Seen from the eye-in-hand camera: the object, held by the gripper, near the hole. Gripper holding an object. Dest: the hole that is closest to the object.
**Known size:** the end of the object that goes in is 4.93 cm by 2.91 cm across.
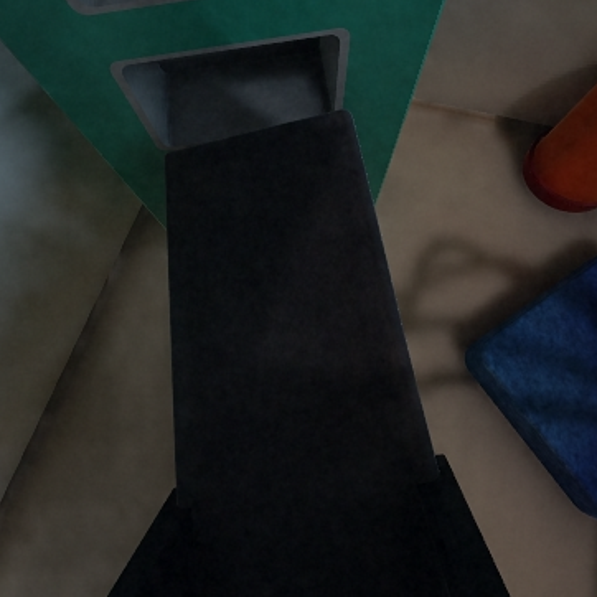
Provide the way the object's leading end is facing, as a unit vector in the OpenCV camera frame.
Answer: [-0.13, -0.94, 0.33]

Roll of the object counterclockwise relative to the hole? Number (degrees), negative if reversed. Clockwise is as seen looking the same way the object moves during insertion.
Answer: +8

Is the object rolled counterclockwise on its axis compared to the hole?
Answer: Yes

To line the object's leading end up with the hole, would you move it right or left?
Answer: Left

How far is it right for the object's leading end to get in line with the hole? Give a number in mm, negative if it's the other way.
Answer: -5.2

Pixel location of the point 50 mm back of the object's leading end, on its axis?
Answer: (290, 333)

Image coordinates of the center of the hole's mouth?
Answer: (240, 99)

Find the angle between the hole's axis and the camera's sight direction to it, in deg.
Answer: 48°

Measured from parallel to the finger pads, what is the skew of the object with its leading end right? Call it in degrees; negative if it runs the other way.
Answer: +1

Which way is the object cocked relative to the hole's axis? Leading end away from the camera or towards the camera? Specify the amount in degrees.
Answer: Away, 1°

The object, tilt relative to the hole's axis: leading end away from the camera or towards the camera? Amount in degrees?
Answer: Away, 1°

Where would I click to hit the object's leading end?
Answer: (266, 158)

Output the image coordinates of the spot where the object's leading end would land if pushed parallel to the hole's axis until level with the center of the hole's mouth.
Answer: (262, 125)

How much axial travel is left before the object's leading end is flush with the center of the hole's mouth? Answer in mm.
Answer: 11.2 mm

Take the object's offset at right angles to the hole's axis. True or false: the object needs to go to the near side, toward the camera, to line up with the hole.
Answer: True

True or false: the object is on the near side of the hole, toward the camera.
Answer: False
